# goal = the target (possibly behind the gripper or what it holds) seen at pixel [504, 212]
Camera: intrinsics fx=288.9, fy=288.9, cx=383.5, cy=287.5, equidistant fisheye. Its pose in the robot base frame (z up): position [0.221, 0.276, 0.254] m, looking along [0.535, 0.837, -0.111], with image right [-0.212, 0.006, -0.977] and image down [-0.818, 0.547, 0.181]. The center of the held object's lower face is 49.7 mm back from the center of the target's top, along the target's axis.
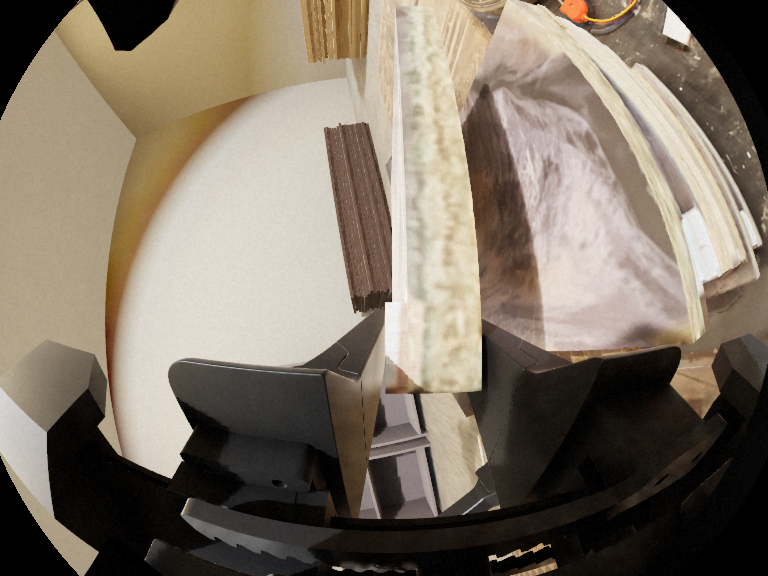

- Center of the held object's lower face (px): (424, 220)
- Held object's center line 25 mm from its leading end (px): (388, 220)
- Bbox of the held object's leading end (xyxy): [409, 6, 481, 390]
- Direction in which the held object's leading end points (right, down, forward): [1.00, 0.00, -0.01]
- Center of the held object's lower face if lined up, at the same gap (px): (435, 220)
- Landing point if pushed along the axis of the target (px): (488, 212)
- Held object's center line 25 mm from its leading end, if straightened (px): (389, 225)
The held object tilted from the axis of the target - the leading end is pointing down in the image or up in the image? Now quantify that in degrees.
Down, 9°
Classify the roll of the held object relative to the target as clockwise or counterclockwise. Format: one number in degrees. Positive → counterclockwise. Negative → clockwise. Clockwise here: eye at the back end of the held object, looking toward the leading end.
-1
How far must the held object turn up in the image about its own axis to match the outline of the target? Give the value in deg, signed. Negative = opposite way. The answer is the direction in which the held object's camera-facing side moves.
1
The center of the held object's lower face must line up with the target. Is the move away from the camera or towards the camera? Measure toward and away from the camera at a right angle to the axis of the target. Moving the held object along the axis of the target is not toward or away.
Towards
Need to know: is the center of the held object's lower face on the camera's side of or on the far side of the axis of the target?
Far side
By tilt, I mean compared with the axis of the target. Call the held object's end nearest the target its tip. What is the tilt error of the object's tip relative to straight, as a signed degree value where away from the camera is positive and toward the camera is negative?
-9°
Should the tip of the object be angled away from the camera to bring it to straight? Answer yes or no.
yes
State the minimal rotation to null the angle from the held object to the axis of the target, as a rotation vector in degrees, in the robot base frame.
[0, -12, 0]
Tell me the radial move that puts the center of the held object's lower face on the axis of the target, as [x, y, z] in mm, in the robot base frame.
[-16.3, -15.3, 0.0]
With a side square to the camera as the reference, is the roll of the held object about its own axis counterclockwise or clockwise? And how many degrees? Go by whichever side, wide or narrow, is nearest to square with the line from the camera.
Counterclockwise, 23°
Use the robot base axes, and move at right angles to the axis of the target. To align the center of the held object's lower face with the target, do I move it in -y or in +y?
-y
